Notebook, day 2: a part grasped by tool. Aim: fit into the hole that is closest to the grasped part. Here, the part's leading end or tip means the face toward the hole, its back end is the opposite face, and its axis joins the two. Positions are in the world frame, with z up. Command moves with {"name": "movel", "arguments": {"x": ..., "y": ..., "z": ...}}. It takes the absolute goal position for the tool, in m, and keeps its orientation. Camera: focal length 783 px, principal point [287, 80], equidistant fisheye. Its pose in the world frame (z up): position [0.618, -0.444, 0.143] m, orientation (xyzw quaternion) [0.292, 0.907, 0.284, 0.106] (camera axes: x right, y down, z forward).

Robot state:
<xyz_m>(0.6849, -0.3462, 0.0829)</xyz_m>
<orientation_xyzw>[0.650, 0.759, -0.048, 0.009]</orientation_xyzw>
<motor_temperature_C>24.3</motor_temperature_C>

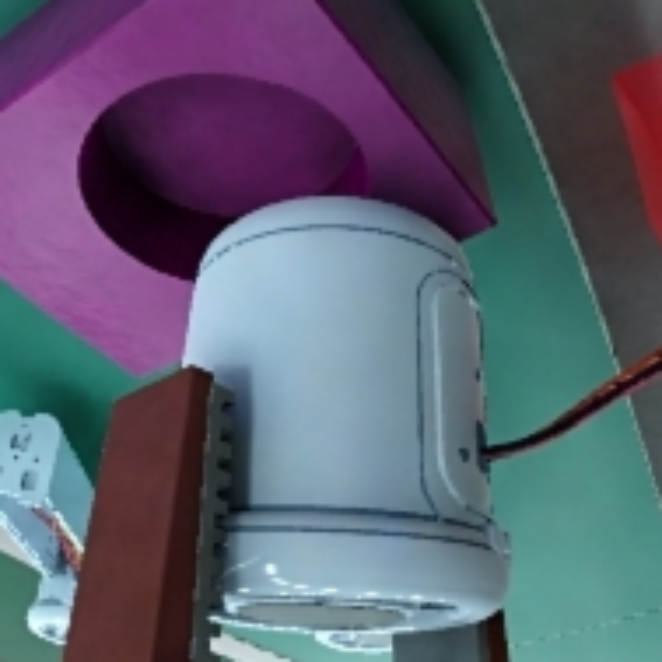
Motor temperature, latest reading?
24.3 C

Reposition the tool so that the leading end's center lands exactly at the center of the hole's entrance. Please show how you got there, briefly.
Now at (0.6849, -0.3462, 0.0829)
Move by (0.0075, -0.0250, -0.0041)
x: 0.6849 + 0.0075 = 0.6924
y: -0.3462 - 0.0250 = -0.3712
z: 0.0829 - 0.0041 = 0.0788
So: {"name": "movel", "arguments": {"x": 0.6924, "y": -0.3712, "z": 0.0788}}
